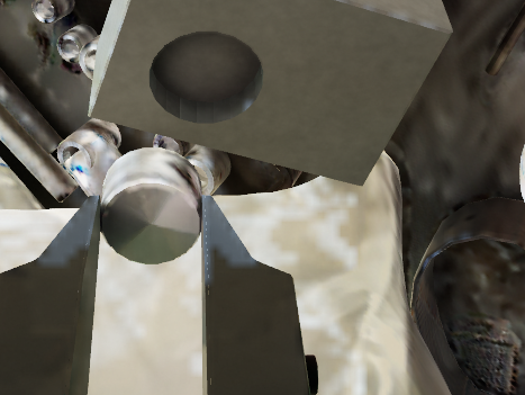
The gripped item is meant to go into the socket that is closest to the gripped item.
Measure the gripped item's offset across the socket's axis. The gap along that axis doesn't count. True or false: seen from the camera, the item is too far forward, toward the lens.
False
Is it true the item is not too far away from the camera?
No
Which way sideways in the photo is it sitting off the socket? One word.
left
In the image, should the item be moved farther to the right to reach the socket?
Yes
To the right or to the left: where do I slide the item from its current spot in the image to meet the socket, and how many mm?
To the right, 10.0 mm
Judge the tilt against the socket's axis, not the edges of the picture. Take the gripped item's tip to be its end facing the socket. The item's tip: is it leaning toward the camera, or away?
away
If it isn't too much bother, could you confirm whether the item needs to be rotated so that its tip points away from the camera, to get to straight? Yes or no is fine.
No
